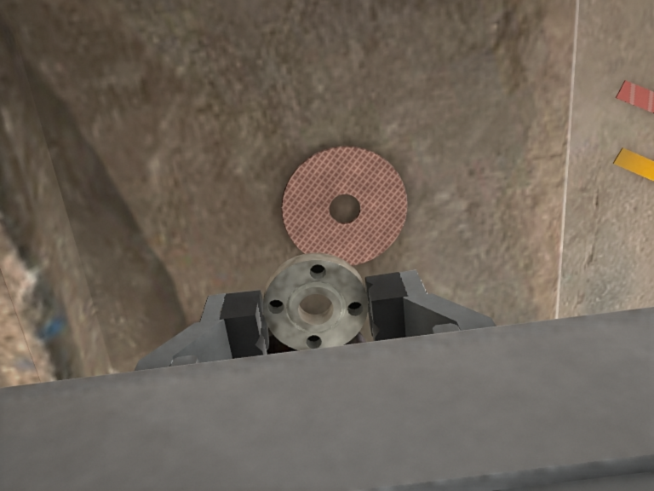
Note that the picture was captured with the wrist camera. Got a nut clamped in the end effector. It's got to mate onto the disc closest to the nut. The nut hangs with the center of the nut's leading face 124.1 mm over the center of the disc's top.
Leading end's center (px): x=315, y=299
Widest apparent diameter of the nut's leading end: 103 px
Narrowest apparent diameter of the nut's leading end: 90 px
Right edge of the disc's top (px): x=407, y=199
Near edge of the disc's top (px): x=335, y=147
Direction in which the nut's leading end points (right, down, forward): [-0.05, -0.39, 0.92]
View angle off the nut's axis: 28°
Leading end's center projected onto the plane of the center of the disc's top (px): x=307, y=181
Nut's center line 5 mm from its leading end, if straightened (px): x=315, y=307
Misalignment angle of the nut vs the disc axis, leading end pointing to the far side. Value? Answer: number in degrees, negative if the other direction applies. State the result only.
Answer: 0
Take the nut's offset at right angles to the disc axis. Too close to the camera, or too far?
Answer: Too close.
